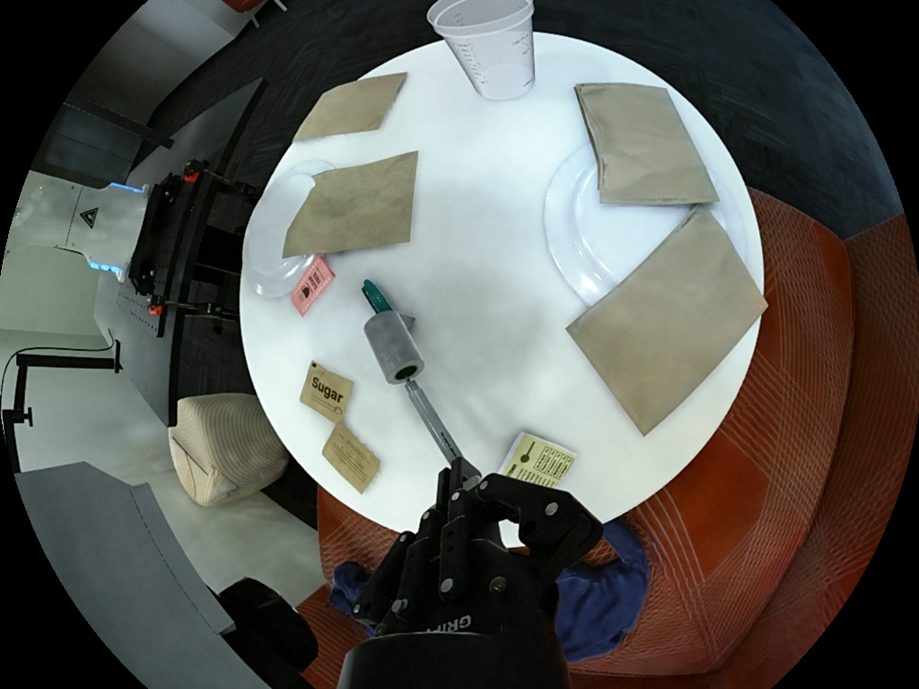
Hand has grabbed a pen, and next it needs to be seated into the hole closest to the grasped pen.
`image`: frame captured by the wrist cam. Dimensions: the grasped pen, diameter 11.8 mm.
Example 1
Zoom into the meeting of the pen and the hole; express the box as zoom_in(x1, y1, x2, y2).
zoom_in(370, 340, 470, 440)
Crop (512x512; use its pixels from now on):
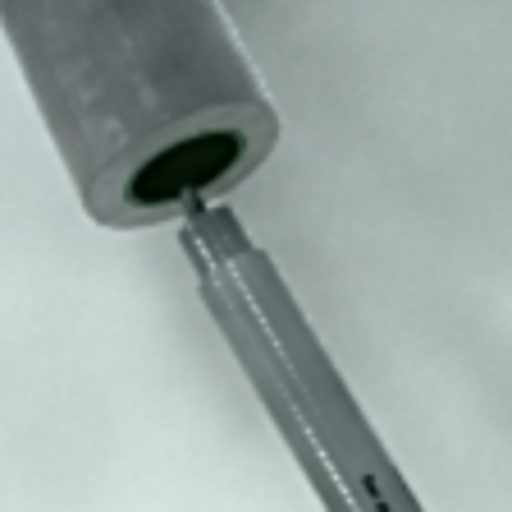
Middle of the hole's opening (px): x=185, y=168
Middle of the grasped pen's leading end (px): x=184, y=188
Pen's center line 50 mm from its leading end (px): x=358, y=483
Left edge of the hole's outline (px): x=133, y=195
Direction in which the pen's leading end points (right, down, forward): [-0.52, -0.74, 0.42]
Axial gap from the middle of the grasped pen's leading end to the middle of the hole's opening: 0.1 cm
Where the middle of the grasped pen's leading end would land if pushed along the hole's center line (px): x=181, y=183
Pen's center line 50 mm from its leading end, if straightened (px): x=344, y=494
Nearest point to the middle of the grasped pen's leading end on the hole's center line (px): x=187, y=173
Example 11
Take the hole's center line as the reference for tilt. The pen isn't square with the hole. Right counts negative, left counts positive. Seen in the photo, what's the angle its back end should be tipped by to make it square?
2.7°
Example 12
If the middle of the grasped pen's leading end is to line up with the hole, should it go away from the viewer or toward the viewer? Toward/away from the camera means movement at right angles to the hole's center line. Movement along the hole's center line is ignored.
Toward
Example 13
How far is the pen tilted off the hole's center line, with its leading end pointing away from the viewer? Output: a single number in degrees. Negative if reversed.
1.4
